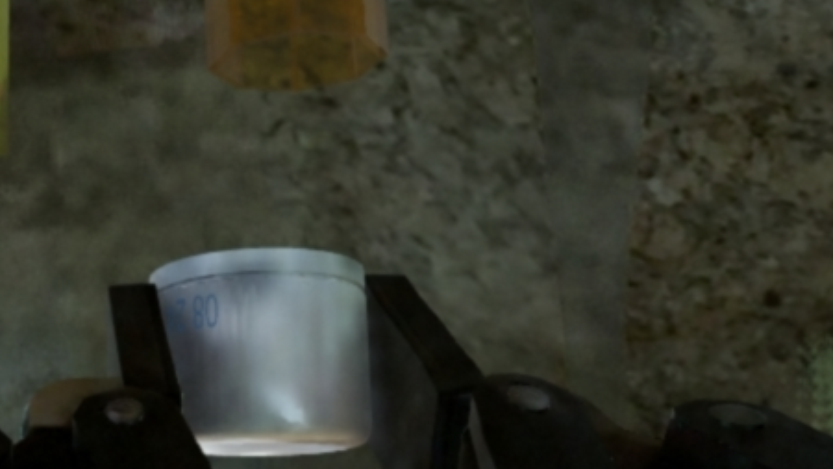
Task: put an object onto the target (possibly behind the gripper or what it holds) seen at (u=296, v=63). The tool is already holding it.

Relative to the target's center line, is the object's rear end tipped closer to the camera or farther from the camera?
Closer
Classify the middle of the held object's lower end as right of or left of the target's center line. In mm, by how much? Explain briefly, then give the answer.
Leading end at [254, 277], target at [296, 63]
Gap along the axis ≈ 30.1 mm
Pushed straight on, it lands at [242, 82]
Its miss has a component of 54.8 px left
Scale that way ≈ 6.88 px/mm
Offset = 54.8 / 6.88 = 8.0 mm
Answer: 8.0 mm left
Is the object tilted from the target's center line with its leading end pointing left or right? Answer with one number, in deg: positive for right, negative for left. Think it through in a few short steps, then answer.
Leading end at [254, 277]
20 mm back along its center line: [261, 414]
If it were straight, that would be at [263, 415]
The difference has a component of 1.0 px left
At about 7.2 px/mm, that's 1.0 / 7.2 = 0.1 mm
Its rear end leans asin(0.1 / 20) = 0° that way
Answer: 0
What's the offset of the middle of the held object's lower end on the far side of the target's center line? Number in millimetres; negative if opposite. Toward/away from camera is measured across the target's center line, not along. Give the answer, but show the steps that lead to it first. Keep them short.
Leading end at [254, 277], target at [296, 63]
Gap along the axis ≈ 30.1 mm
Pushed straight on, it lands at [242, 82]
Its miss has a component of 13.2 px farther from the camera
Scale that way ≈ 2.3 px/mm
Offset = 13.2 / 2.3 = 5.7 mm
Answer: 5.7
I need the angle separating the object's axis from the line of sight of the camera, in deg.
75
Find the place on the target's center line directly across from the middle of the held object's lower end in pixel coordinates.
[311, 266]
